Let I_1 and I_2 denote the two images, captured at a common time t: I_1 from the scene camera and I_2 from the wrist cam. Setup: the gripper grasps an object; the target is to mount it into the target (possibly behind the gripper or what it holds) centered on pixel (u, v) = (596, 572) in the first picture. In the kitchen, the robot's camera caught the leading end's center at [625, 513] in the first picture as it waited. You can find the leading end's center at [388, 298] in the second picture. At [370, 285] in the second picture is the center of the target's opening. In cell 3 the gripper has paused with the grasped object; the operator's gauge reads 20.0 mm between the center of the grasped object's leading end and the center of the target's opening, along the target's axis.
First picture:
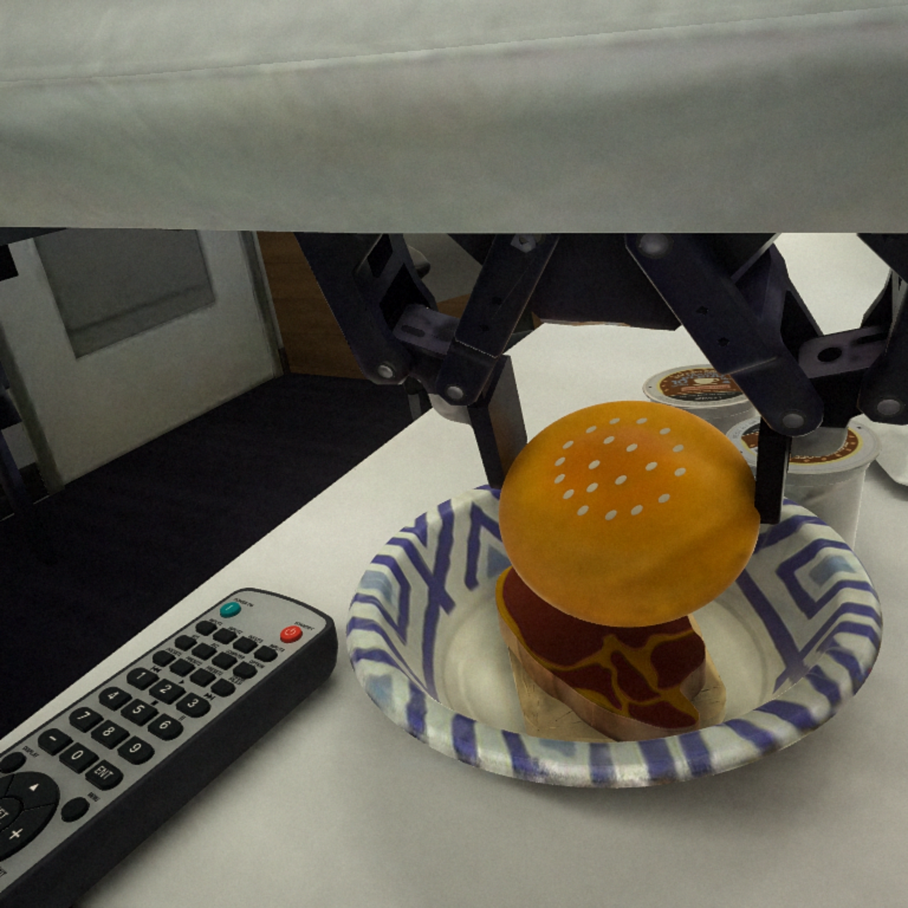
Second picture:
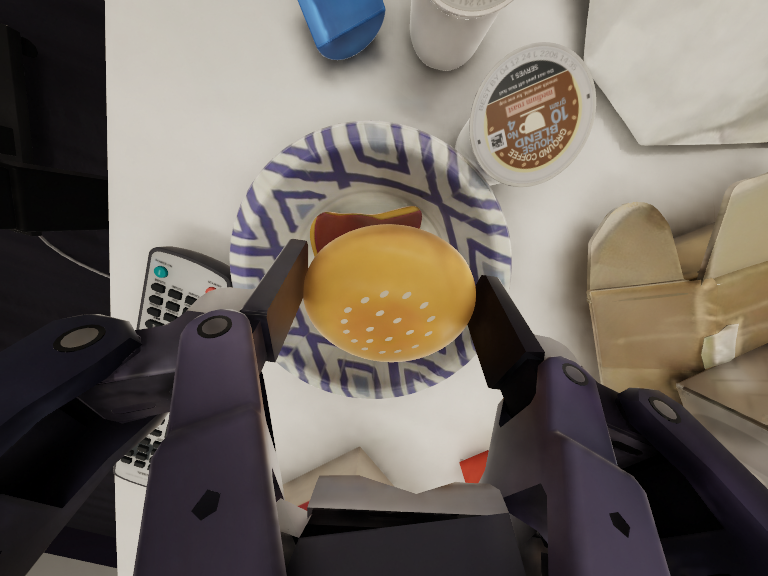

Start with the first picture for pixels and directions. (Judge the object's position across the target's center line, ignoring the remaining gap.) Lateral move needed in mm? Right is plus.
-9.3 mm
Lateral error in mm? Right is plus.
9.3 mm
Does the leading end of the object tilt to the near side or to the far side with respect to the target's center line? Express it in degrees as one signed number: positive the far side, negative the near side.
25.4
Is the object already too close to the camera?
Yes
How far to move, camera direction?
1.0 mm away from the camera.
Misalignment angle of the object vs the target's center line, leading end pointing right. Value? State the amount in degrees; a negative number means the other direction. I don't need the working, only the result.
2.5
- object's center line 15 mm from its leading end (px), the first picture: [621, 482]
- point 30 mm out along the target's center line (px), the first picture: [589, 483]
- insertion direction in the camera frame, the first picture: [0.14, 0.90, 0.42]
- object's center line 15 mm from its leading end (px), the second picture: [388, 325]
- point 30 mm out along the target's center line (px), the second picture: [365, 305]
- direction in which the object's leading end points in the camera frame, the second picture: [0.02, -0.67, 0.75]
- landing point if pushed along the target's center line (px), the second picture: [388, 285]
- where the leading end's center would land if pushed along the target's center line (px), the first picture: [628, 573]
